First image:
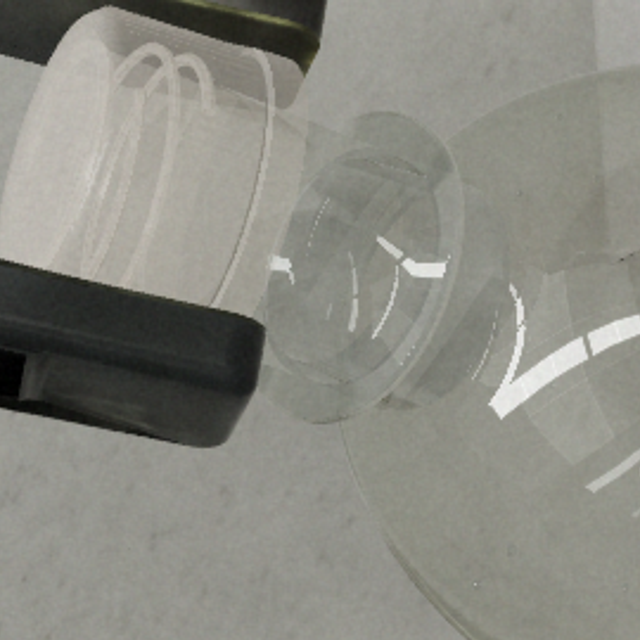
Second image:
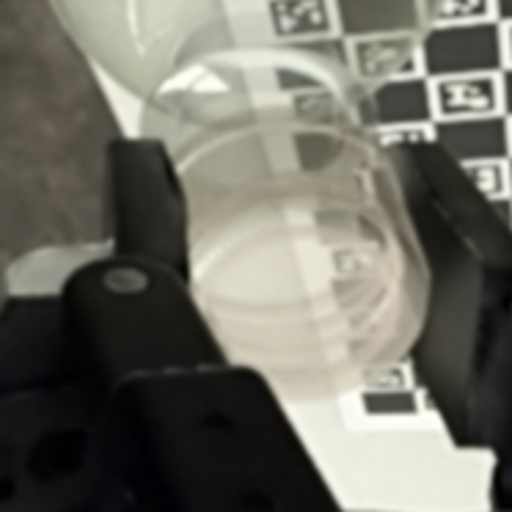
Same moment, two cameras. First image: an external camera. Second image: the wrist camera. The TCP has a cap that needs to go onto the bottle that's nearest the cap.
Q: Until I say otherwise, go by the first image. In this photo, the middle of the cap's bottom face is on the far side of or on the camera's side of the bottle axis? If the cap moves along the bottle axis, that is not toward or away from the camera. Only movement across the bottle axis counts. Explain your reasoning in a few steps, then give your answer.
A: The first image: leading end at x=239, y=214, bottle at x=332, y=260
The second image: leading end at x=273, y=208, bottle at x=257, y=141
Let g be the gap along the axis, d the offset away from the first image's camera, and s the offset downward in the first image
s ≈ -1.0 mm
In the first image it looks 9.8 mm out along the axis: 0.81 g + 0.59 d = 9.8
In the second image it looks 8.4 mm out along the axis: 0.79 g - 0.52 d - 0.33 s = 8.4
Solving: g = 11.1 mm, d = 1.4 mm
So: Far side

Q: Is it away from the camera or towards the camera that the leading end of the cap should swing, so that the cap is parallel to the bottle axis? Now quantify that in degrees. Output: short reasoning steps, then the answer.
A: If it were straight, the cap would be seen about 56° from end-on
It's seen about 73° from end-on
Its rear end leans 73 - 56 = 17° away from the camera, so its leading end points towards the camera
So: Away, 17 degrees

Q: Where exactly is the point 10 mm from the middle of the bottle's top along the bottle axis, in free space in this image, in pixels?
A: x=252, y=230

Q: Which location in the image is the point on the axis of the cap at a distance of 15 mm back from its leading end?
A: x=93, y=170

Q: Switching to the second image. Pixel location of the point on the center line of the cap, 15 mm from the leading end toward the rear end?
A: x=292, y=289

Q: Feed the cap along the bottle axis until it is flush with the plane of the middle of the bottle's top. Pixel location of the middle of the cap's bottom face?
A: x=269, y=138

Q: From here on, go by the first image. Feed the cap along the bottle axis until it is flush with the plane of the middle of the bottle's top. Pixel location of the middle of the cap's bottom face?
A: x=328, y=248
